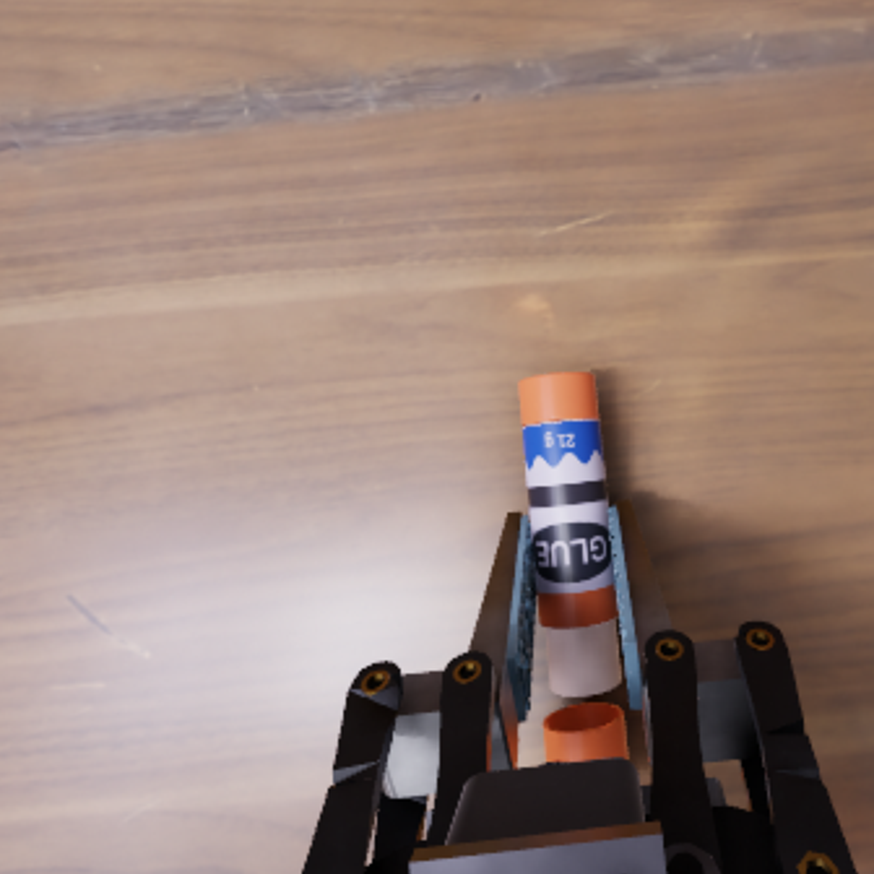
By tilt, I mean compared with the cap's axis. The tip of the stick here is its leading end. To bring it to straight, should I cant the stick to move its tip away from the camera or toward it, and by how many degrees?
Tip toward the camera, 3°
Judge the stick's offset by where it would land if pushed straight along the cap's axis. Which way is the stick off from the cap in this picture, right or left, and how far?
Right, 2 mm
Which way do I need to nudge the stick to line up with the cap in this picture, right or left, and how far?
Left, 2 mm
